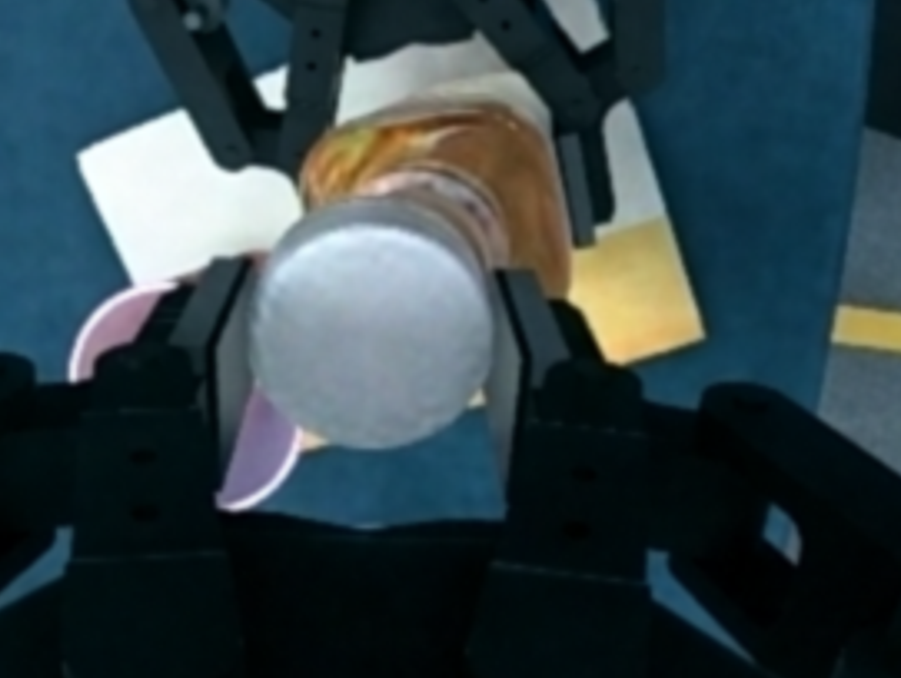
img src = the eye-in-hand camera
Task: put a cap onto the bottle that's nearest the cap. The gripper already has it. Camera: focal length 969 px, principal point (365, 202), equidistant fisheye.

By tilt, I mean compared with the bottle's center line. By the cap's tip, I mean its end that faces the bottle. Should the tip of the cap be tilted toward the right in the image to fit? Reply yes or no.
yes
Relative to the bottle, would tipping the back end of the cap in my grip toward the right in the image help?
No
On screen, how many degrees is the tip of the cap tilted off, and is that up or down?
5.8°, up
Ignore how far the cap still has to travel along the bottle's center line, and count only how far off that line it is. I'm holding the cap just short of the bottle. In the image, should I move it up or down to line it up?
down
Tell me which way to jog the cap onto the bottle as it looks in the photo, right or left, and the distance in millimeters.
Right, 2 millimeters
